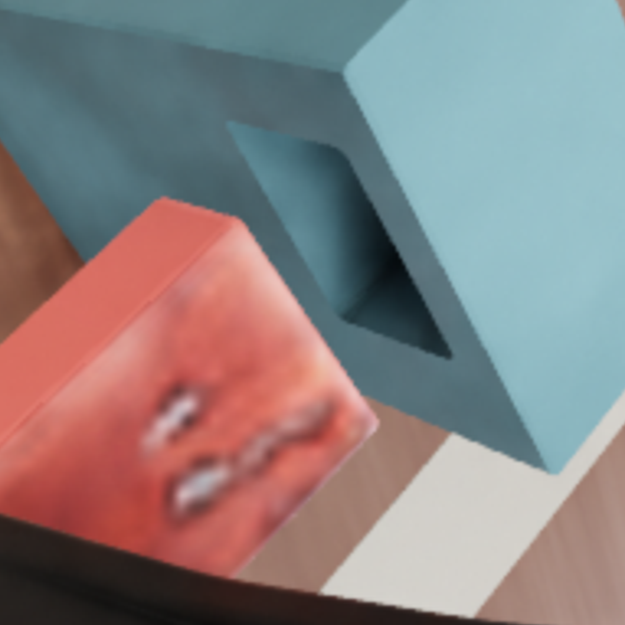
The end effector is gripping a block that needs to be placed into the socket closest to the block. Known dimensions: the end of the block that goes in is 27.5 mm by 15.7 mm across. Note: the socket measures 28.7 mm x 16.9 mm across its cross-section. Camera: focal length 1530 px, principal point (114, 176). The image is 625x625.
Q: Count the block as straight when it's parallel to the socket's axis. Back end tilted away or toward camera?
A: away
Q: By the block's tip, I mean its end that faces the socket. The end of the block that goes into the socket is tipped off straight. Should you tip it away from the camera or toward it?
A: away
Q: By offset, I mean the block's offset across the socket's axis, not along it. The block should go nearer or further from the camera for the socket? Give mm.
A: Nearer, 1.9 mm.
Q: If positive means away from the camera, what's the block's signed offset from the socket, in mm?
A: +1.9 mm
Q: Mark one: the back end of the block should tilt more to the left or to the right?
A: right
